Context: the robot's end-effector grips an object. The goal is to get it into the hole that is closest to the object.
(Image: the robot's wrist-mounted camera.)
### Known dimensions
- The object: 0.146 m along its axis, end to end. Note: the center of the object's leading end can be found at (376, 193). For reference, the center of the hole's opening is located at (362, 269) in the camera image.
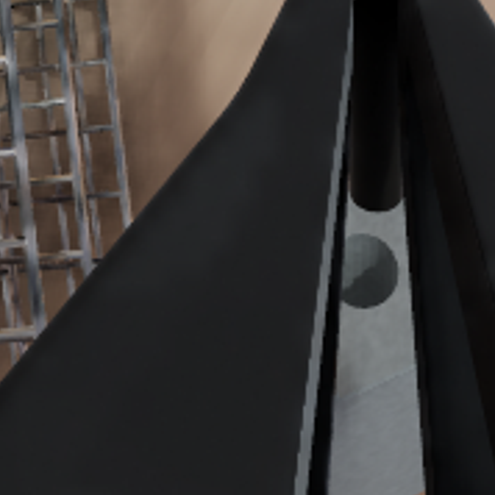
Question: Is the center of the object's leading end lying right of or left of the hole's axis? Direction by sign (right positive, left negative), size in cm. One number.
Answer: 0.19

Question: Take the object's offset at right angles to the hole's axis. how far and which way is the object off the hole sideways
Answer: 1.9 mm right

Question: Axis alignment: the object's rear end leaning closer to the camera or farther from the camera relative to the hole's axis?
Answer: farther

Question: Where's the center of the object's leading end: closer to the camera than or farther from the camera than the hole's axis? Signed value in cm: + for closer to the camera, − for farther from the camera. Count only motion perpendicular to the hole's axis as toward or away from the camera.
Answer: 0.48

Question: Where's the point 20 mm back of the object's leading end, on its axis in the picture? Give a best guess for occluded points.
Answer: (377, 68)

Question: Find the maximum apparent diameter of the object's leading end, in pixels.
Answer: 56 px

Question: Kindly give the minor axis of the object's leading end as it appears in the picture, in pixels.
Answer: 42 px

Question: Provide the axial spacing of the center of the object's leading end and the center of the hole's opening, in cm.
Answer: 2.71 cm

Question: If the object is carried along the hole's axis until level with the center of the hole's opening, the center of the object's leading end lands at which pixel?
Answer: (374, 301)

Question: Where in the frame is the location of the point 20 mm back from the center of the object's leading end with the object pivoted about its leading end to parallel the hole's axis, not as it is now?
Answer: (378, 95)
